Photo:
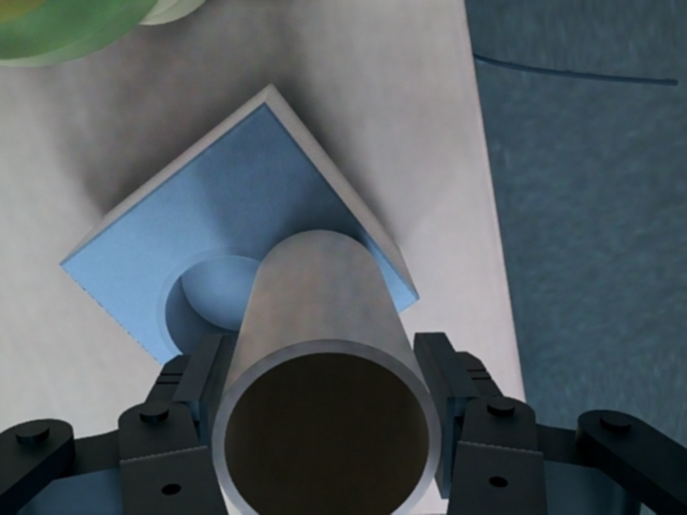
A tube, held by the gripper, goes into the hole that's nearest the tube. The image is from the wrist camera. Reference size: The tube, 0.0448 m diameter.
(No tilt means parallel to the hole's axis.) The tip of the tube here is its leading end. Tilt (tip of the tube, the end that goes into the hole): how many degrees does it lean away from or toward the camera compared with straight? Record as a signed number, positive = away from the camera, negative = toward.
7°

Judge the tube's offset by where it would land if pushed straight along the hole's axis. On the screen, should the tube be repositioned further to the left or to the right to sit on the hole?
It should be repositioned further to the left.

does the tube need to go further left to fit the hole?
yes

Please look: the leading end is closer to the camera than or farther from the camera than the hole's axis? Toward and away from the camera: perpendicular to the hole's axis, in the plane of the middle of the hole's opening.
closer

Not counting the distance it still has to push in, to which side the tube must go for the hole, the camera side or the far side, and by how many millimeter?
To the far side, 13.6 mm.

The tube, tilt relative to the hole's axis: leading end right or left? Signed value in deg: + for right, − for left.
1

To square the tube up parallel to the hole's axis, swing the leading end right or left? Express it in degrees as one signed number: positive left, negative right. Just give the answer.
1

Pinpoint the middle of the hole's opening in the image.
[232, 317]

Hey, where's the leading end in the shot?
[319, 294]

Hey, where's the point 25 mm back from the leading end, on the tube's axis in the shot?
[320, 319]

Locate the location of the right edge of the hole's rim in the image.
[298, 321]

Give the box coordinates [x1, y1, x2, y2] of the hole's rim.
[165, 255, 298, 374]

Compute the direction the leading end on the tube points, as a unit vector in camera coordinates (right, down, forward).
[-0.05, -0.25, 0.97]

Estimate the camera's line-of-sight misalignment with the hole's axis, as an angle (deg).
27

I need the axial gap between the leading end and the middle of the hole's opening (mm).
5.0

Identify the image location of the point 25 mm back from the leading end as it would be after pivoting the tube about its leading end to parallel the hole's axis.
[321, 328]

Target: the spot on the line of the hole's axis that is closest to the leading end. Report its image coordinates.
[231, 323]

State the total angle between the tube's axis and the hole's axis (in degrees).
7
